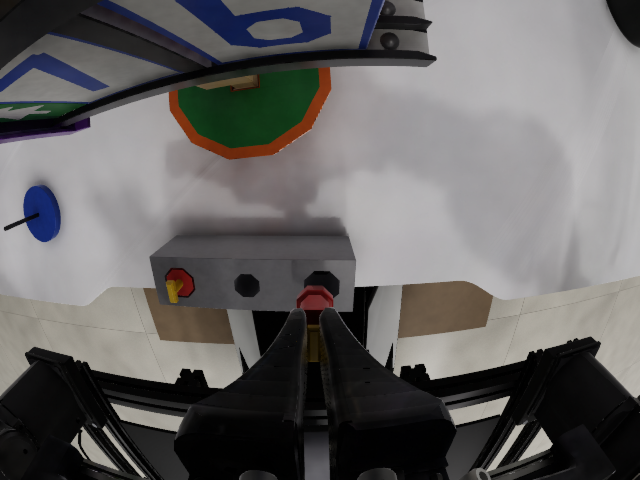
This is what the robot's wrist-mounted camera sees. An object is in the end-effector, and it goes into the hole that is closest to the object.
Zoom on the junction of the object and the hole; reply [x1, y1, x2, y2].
[240, 230, 420, 410]
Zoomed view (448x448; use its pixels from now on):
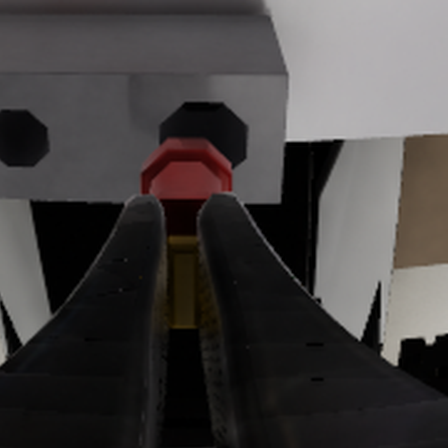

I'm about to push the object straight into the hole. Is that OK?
No. Tilt the object's back end 13 degrees away from the camera, pivoting on its leading end. Shift the object 3.9 mm right and 1.9 mm away from the camera. Then slide it straight in.
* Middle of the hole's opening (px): (203, 142)
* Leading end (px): (186, 179)
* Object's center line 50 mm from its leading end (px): (184, 277)
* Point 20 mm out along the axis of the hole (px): (204, 184)
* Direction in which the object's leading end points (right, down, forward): [-0.01, -0.11, 0.99]
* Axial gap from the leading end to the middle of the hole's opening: 20.7 mm
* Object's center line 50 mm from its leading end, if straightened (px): (184, 335)
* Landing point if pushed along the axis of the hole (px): (187, 135)
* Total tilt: 13 degrees
